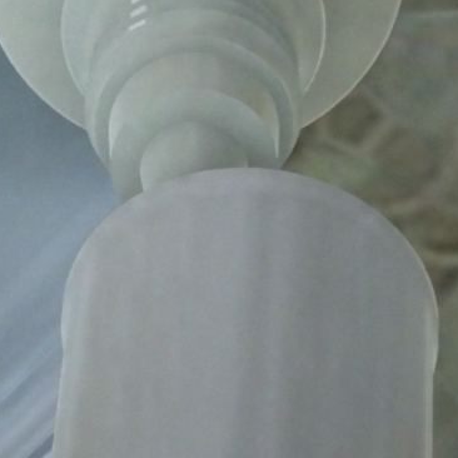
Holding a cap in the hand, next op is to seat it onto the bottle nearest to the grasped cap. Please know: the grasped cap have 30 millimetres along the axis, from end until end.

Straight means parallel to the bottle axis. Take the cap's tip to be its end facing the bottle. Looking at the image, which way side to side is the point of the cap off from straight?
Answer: Right
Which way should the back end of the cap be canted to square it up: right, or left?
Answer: It should be canted right.
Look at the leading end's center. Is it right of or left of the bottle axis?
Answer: right
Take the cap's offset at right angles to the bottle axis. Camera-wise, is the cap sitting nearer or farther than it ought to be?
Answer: farther
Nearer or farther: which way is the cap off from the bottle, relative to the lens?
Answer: Farther
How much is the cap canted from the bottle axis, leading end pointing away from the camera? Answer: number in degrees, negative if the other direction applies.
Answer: -6.1
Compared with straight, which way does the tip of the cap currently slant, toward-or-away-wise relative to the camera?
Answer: Toward the camera
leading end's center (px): (249, 320)
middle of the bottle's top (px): (194, 207)
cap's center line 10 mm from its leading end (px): (243, 428)
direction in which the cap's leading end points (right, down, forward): [0.05, -0.39, 0.92]
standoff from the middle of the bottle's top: 11.4 mm
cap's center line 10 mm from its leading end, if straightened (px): (253, 414)
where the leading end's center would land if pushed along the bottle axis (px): (246, 231)
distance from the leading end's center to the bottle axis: 4.3 mm
